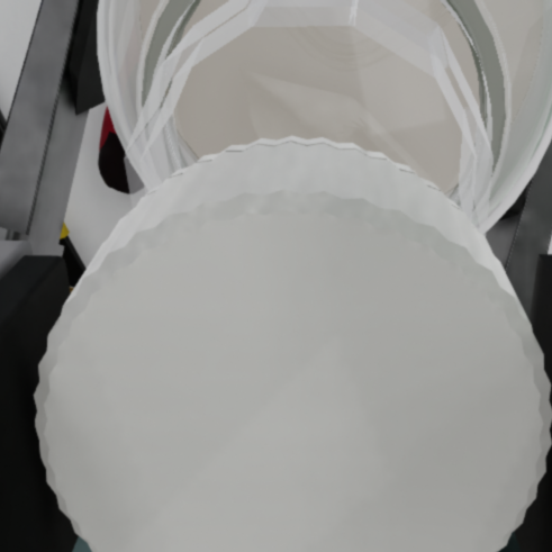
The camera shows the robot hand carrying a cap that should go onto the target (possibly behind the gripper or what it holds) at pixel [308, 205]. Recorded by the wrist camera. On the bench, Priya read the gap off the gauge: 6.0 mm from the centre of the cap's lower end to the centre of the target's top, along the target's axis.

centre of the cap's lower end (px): x=300, y=349
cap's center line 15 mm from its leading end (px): x=296, y=431
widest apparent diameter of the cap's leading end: 417 px
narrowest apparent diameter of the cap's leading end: 380 px
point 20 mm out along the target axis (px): x=287, y=316
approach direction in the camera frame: [0.04, -0.61, 0.79]
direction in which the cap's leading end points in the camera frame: [-0.02, -0.51, 0.86]
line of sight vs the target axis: 22.9°
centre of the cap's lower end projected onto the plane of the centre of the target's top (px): x=305, y=317
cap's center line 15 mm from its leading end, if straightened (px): x=285, y=452
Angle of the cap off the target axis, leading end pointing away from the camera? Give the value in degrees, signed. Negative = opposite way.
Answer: 7.9
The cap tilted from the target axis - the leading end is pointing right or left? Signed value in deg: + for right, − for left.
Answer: -2.4
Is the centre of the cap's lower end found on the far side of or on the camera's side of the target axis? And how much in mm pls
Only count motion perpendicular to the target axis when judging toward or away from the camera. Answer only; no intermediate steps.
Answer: far side, 11.5 mm
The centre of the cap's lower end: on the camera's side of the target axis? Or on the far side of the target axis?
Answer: far side
